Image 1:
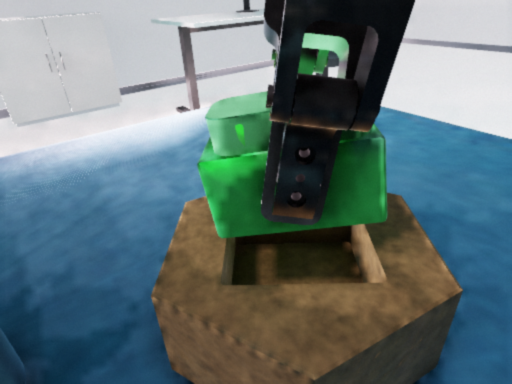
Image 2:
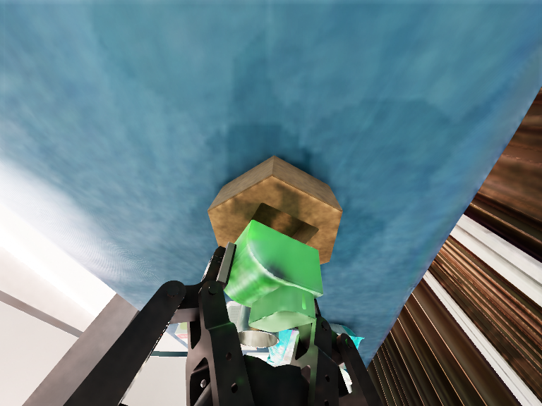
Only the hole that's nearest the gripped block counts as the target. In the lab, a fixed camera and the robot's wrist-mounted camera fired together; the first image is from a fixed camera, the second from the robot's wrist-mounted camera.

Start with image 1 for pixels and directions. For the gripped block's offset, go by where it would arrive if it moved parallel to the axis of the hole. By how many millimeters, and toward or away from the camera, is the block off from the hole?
6.7 mm away from the camera.

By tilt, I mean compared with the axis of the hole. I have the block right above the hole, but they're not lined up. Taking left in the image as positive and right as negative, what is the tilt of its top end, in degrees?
8°

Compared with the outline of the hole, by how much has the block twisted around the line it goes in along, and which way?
Clockwise, 3°.

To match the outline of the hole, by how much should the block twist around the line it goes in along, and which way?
Anticlockwise, 3°.
